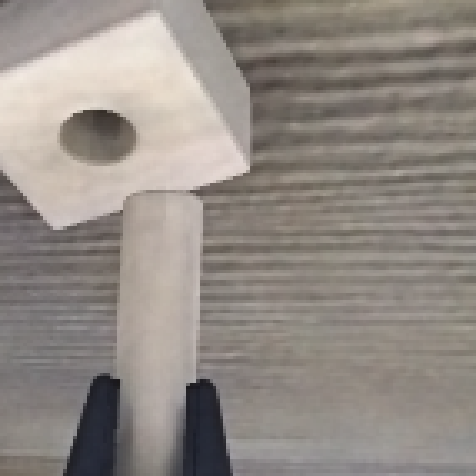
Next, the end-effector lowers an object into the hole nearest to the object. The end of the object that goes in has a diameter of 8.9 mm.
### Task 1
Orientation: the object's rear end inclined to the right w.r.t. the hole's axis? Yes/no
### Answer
yes
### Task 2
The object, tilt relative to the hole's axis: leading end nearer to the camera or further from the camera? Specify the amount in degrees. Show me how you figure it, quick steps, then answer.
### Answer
If it were straight, the object would be seen about 49° from end-on
It's seen about 74° from end-on
Its rear end leans 74 - 49 = 25° further from the camera, so its leading end points nearer to the camera
=> 25° nearer
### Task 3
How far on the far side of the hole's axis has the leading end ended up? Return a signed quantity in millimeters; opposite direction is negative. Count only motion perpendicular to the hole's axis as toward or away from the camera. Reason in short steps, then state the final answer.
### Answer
Leading end at (163, 198), hole at (97, 140)
Gap along the axis ≈ 13.7 mm
Pushed straight in, it lands at (168, 113)
Its miss has a component of 31.4 px nearer to the camera
Scale that way ≈ 5.84 px/mm
Offset = 31.4 / 5.84 = 5.4 mm
=> -5.4
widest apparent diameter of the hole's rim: 77 px
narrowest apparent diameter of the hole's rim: 54 px
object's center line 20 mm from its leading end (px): (156, 375)
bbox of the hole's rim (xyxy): [59, 112, 136, 166]
